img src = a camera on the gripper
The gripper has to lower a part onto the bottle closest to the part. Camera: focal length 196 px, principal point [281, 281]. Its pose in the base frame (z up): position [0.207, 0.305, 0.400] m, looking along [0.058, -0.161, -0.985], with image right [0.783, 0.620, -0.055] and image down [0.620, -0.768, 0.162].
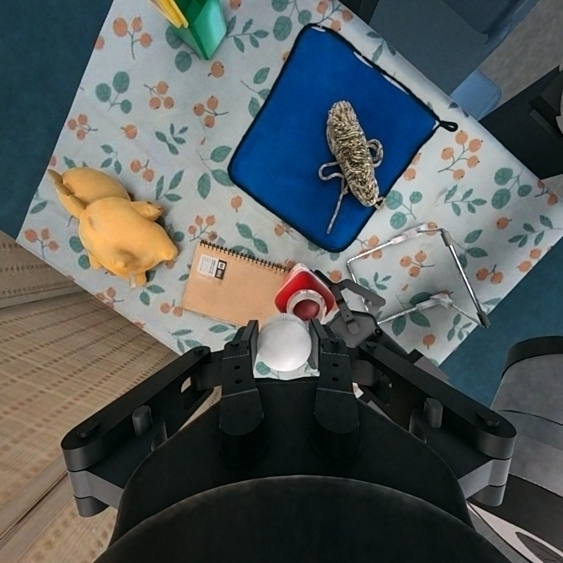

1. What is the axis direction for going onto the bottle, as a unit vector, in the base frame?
[0.00, 0.00, -1.00]

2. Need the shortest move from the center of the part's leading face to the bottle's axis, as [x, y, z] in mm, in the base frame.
[10.1, 21.0, 0.0]

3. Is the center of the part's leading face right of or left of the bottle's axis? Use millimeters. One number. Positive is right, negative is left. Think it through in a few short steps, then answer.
Leading end at [283, 337], bottle at [307, 314]
Gap along the axis ≈ 29.1 mm
Pushed straight on, it lands at [285, 324]
Its miss has a component of 22.6 px left
Scale that way ≈ 1.05 px/mm
Offset = 22.6 / 1.05 = 21.5 mm
So: -21.5

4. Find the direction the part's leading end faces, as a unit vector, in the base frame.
[0.00, -0.09, -1.00]

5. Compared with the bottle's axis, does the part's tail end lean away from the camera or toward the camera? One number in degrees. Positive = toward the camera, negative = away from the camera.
4

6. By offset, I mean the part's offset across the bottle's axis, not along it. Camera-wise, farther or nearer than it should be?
Farther

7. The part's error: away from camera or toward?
Away from the camera.

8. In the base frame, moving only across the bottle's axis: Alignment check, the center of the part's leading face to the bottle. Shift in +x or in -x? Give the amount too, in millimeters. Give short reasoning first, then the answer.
Move right ≈ 21.5 mm, along [0.74, 0.67, 0.00]
Move away from the camera ≈ -8.9 mm, along [0.67, -0.74, 0.00]
x: 21.5 × 0.74 + -8.9 × 0.67 = 9.9 mm
So: 9.9 mm +x

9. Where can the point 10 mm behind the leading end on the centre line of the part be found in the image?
[284, 342]

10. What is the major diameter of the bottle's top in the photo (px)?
35

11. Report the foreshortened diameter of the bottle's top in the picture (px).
33

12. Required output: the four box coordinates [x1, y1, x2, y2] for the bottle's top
[290, 297, 324, 330]

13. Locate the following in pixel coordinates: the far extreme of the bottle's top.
[308, 330]

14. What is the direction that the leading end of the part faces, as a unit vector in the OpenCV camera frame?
[0.00, -0.10, 1.00]

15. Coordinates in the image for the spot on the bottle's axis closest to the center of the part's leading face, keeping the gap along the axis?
[310, 326]

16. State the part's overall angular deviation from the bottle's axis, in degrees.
5
